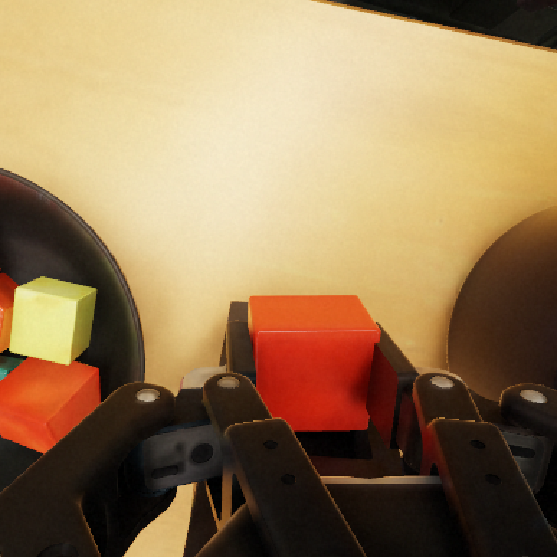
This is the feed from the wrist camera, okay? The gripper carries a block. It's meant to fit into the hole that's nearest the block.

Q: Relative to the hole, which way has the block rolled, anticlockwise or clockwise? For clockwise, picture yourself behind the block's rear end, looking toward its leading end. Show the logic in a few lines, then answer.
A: Across its leading end, its midline runs from (248, 408) to (357, 407)
Matched to the hole, that would run from (248, 404) to (359, 411)
So it's rolled about 7° anticlockwise
Final answer: anticlockwise
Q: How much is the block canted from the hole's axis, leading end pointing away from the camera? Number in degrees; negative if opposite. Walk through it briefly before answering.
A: Leading end at (303, 408)
30 mm back along its center line: (309, 326)
If it were straight, that would be at (310, 329)
The difference has a component of 3.6 px further from the camera
At about 1.68 px/mm, that's 3.6 / 1.68 = 2.1 mm
Its rear end leans asin(2.1 / 30) = 4° that way, so its leading end points nearer to the camera
Final answer: -4
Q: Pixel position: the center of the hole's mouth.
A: (302, 421)
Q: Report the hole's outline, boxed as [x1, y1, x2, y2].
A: [236, 388, 373, 460]
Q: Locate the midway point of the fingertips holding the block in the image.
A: (302, 347)
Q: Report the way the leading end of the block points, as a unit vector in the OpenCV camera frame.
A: [-0.01, 0.92, 0.38]
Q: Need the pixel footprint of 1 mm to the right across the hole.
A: 3.1
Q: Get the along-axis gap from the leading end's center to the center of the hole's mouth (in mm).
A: 4.9
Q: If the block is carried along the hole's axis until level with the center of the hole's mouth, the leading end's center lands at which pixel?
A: (302, 419)
